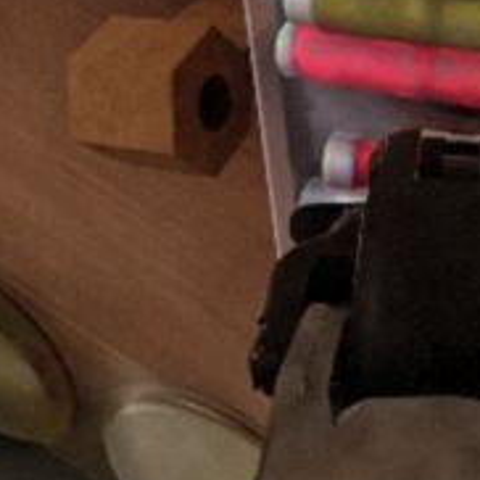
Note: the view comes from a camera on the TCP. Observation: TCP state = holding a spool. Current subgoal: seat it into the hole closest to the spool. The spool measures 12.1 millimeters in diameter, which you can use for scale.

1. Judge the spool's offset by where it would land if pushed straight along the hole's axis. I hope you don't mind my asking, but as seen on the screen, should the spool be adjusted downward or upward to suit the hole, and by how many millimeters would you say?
Upward, 9 mm
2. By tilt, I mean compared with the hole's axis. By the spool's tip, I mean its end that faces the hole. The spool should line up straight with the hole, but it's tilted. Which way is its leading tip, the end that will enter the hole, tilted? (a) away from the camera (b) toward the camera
b
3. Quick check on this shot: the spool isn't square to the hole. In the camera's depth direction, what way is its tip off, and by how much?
Toward the camera, 12°
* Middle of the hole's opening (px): x=214, y=103
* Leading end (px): x=330, y=159
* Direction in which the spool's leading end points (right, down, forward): [-0.97, -0.13, 0.20]
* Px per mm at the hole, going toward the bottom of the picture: 4.3
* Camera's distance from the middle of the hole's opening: 20.5 cm
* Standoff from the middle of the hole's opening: 32 mm
